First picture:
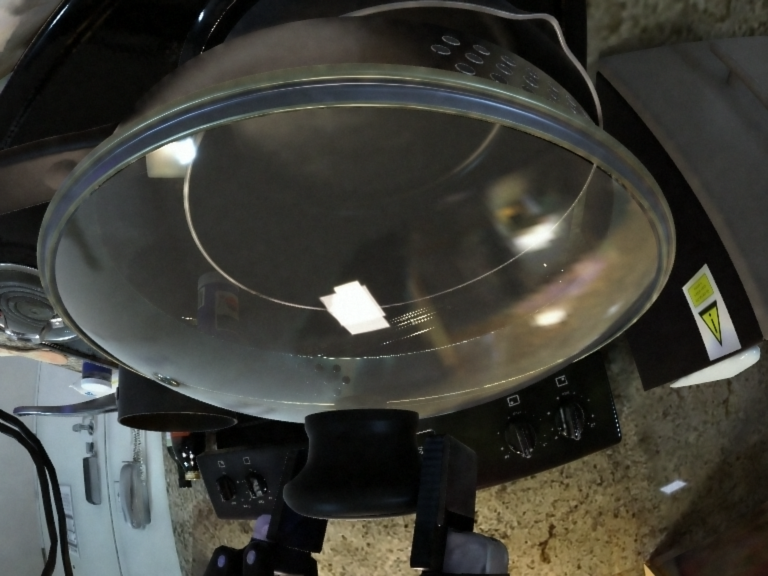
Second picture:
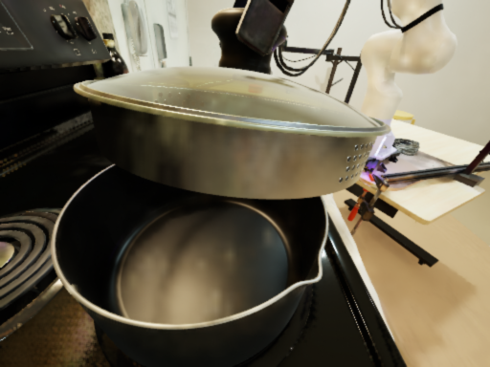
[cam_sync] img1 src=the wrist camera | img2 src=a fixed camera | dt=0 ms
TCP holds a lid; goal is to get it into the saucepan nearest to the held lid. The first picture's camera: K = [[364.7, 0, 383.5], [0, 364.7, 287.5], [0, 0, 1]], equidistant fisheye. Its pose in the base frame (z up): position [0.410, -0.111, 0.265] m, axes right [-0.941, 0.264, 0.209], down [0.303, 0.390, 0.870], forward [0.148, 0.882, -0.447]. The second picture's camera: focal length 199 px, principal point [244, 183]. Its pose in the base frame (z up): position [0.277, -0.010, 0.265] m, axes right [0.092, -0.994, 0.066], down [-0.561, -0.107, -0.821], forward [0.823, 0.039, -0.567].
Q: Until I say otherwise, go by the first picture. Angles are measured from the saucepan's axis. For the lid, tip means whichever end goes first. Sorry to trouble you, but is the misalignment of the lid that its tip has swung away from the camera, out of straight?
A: Yes

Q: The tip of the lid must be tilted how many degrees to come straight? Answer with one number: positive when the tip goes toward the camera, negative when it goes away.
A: +2°

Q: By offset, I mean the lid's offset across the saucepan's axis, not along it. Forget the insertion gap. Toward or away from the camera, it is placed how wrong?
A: Too much toward the camera

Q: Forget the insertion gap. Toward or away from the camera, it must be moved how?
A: Away from the camera

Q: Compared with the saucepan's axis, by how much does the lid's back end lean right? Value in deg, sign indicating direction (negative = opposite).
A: -9

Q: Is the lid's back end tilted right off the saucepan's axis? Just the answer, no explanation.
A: No
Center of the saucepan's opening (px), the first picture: [411, 212]
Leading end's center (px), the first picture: [356, 280]
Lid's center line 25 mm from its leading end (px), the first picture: [358, 342]
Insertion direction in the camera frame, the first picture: [-0.21, -0.87, 0.45]
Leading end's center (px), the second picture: [237, 139]
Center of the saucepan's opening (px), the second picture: [205, 190]
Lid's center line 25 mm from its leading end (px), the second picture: [240, 108]
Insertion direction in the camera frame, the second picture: [-0.07, 0.82, 0.57]
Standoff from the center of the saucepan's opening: 38 mm
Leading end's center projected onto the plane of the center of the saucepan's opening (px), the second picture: [235, 176]
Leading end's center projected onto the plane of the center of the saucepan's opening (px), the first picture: [341, 205]

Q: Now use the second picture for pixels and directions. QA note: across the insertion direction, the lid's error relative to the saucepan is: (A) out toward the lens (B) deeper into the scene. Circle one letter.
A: B

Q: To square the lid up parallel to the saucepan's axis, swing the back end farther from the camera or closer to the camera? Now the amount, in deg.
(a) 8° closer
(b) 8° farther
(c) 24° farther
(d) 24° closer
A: a

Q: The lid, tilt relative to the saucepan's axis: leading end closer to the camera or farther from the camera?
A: Closer
